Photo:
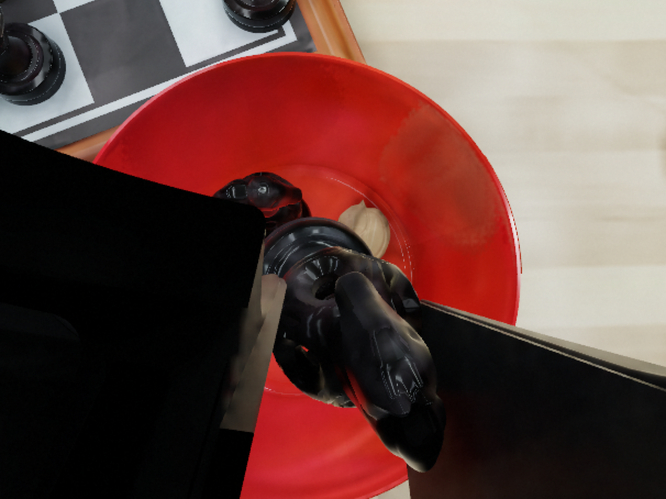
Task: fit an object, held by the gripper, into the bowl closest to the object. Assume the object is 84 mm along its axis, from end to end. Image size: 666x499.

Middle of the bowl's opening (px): (294, 273)
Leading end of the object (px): (313, 280)
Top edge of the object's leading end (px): (315, 216)
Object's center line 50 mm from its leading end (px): (347, 328)
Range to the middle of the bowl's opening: 17.8 cm
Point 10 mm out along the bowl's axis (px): (293, 272)
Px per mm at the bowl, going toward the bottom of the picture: 3.4
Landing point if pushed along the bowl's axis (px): (313, 281)
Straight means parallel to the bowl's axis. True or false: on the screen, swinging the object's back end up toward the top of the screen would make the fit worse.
False
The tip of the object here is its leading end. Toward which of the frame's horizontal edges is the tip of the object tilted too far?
Toward the top edge
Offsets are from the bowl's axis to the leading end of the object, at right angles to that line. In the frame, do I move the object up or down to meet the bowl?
up
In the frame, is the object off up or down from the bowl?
down
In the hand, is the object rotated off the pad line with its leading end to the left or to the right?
Left
